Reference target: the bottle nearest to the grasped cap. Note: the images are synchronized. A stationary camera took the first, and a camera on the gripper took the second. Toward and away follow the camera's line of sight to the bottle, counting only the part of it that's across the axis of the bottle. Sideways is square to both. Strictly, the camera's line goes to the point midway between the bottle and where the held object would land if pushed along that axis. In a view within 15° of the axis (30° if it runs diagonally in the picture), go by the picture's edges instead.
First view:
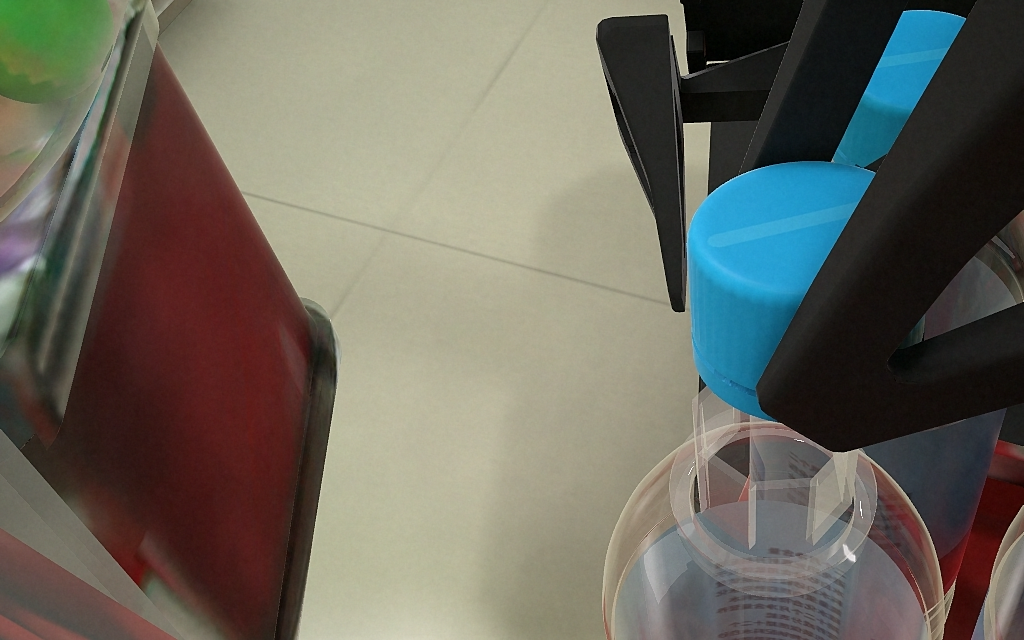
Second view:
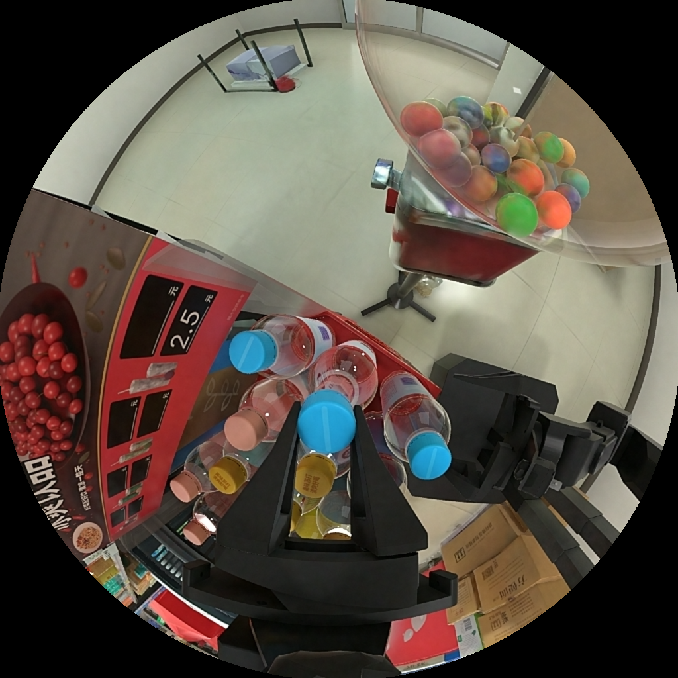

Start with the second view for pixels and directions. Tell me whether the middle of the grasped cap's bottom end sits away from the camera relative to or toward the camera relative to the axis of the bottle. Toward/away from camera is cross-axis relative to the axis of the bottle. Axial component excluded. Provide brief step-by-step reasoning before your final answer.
The second view: leading end at [326, 414], bottle at [331, 399]
The first view: leading end at [805, 345], bottle at [773, 420]
Let g be the gap along the axis, d the offset away from the second view's camera, and s the offset to the right in the second view
s ≈ 1.8 mm
In the second view it looks 8.8 mm out along the axis: 0.33 g + 0.94 d - 0.02 s = 8.8
In the first view it looks 10.1 mm out along the axis: 0.56 g - 0.17 d + 0.81 s = 10.1
Solving: g = 16.5 mm, d = 3.6 mm
Answer: Away
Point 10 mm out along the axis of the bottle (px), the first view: [774, 379]
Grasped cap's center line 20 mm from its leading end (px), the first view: [805, 223]
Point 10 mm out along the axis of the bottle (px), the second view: [328, 404]
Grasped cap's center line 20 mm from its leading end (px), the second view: [326, 429]
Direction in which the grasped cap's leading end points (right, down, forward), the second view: [-0.05, -0.05, 1.00]
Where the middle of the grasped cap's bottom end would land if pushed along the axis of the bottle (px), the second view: [331, 405]
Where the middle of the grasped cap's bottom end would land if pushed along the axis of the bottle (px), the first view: [801, 415]
